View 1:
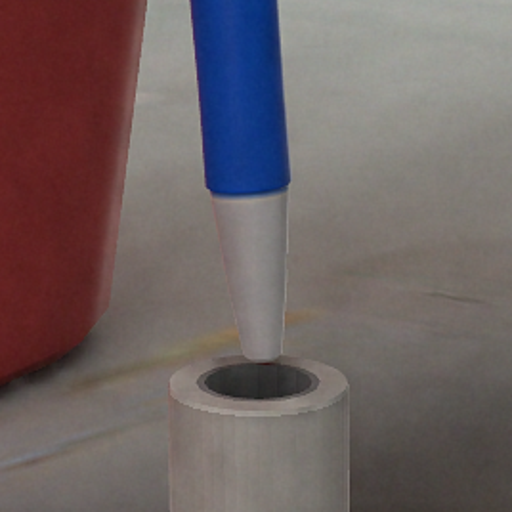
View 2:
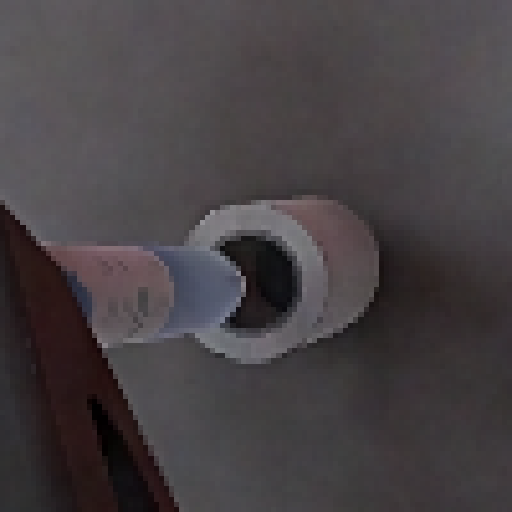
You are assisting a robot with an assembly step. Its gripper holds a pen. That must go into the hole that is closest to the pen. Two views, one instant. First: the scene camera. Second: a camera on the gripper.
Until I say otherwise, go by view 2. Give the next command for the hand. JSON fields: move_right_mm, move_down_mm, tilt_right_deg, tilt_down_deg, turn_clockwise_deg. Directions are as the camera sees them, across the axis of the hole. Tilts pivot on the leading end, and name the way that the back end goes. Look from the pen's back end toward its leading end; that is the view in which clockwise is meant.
{"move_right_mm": 2.0, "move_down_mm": -0.2, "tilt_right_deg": -5, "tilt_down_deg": 3, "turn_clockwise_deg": 0}
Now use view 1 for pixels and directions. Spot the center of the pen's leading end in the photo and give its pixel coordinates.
[263, 360]
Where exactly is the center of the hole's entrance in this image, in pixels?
[258, 381]
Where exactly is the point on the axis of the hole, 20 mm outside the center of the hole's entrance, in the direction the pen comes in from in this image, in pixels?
[256, 220]
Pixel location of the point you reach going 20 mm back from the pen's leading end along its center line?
[250, 195]
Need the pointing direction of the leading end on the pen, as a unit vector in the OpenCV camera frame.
[0.09, 0.99, 0.11]
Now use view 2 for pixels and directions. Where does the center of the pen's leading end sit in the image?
[229, 286]
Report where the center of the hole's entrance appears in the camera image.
[249, 282]
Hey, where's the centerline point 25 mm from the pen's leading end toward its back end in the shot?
[194, 289]
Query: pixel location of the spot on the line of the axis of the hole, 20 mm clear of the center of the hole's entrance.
[210, 293]
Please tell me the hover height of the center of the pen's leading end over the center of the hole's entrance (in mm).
3.3
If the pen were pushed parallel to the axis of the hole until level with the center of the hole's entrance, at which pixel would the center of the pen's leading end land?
[235, 284]
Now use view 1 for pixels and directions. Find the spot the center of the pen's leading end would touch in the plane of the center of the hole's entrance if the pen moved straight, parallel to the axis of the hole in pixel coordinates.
[263, 386]
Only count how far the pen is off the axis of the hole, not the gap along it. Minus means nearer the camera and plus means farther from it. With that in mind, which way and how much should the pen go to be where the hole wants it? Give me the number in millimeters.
+1.9 mm
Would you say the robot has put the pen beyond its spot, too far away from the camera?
No
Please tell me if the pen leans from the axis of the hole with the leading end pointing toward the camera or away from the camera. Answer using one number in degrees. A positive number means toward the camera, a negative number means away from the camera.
4
